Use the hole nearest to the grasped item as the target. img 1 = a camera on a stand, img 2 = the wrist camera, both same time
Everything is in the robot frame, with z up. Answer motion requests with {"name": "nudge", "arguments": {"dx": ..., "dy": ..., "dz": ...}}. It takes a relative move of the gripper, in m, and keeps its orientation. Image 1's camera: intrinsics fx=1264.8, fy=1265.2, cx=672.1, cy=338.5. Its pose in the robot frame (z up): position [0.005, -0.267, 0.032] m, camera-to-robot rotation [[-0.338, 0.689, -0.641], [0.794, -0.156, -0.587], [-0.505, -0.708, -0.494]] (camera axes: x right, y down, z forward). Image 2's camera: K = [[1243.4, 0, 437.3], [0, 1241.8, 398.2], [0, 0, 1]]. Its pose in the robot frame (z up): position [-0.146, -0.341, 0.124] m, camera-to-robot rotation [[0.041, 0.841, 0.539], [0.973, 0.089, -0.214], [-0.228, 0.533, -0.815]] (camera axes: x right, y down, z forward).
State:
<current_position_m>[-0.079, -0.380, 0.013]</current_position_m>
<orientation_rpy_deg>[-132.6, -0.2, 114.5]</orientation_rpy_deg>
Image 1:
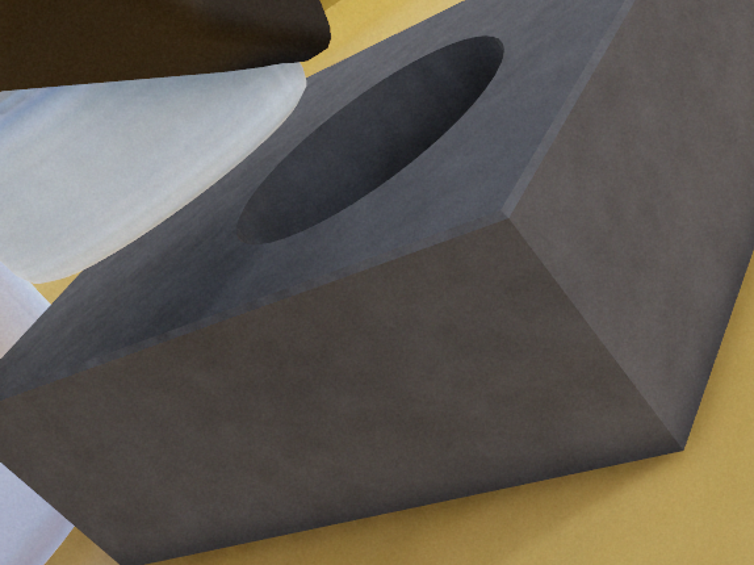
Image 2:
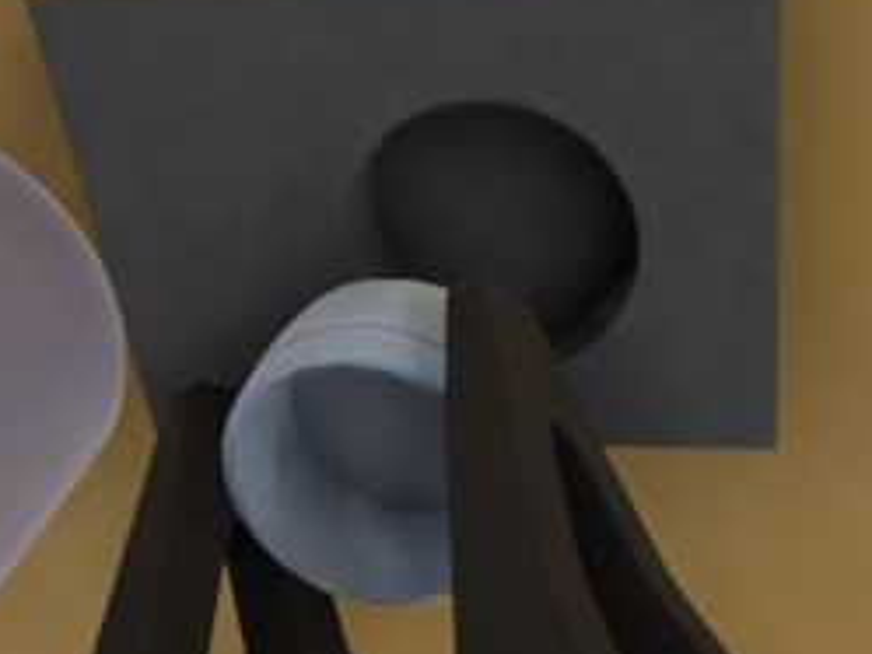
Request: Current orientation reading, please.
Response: [-132.6, -0.2, 114.5]
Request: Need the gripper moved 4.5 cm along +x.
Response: {"name": "nudge", "arguments": {"dx": 0.045, "dy": 0.000, "dz": 0.000}}
